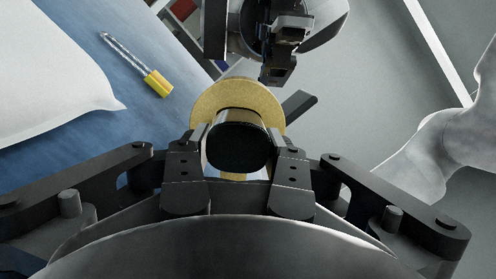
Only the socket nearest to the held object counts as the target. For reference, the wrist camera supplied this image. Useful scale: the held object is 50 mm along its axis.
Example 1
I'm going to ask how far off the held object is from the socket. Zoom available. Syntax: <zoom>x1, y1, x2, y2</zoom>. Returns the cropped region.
<zoom>190, 80, 290, 180</zoom>
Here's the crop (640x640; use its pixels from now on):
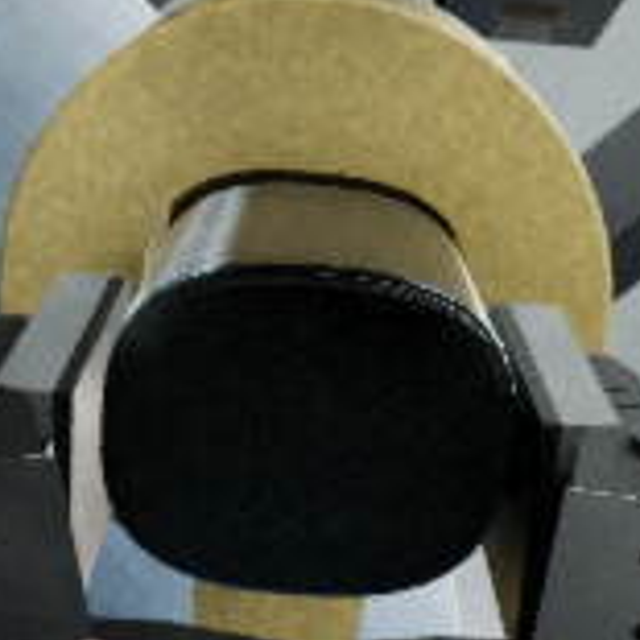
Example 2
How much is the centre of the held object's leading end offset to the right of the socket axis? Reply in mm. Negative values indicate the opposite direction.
1
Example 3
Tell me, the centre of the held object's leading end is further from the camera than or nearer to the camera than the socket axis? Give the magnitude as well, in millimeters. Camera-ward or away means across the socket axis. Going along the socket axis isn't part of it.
0 mm
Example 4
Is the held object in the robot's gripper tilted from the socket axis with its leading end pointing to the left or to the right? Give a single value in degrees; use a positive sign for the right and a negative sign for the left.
-1
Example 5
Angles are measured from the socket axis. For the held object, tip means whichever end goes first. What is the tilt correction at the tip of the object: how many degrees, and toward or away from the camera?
3° toward the camera
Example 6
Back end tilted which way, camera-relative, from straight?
Toward the camera.
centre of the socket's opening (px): (305, 308)
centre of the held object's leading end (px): (309, 315)
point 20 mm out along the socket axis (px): (300, 356)
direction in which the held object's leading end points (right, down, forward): [-0.04, -0.26, 0.96]
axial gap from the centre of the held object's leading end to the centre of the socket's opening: 2 mm
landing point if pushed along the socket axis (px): (309, 311)
